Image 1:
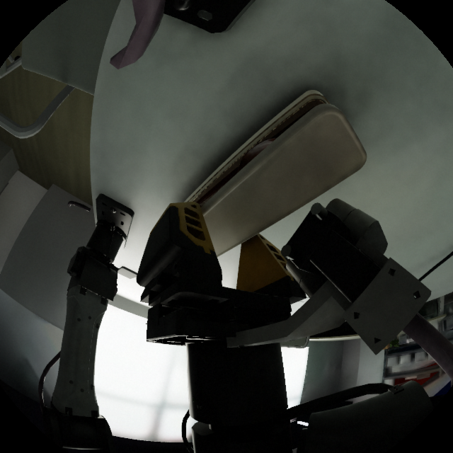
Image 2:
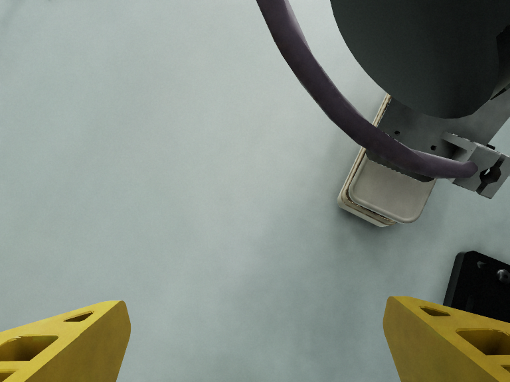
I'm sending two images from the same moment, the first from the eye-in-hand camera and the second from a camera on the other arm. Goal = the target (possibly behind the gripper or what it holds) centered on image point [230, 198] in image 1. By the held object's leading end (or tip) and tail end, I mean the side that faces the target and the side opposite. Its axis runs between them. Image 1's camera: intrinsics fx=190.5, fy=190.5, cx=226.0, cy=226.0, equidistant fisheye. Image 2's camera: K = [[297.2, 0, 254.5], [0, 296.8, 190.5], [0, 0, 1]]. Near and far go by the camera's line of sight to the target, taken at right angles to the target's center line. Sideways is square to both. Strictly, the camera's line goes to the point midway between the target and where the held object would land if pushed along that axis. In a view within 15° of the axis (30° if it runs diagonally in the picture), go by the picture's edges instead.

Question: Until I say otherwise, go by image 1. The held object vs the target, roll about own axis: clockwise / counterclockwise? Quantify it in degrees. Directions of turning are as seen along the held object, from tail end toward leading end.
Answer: 0.7° clockwise
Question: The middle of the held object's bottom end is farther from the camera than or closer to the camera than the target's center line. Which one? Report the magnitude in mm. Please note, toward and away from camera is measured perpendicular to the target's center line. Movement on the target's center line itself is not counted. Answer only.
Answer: 2.2 mm closer
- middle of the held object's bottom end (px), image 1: [225, 222]
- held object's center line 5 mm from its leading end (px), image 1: [225, 227]
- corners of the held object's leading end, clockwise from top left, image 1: [149, 259], [328, 94], [366, 156], [187, 269]
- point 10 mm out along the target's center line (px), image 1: [229, 206]
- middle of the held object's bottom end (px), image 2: [438, 84]
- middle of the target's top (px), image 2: [417, 101]
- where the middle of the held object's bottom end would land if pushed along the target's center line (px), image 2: [417, 103]
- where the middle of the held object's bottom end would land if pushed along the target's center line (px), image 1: [231, 197]
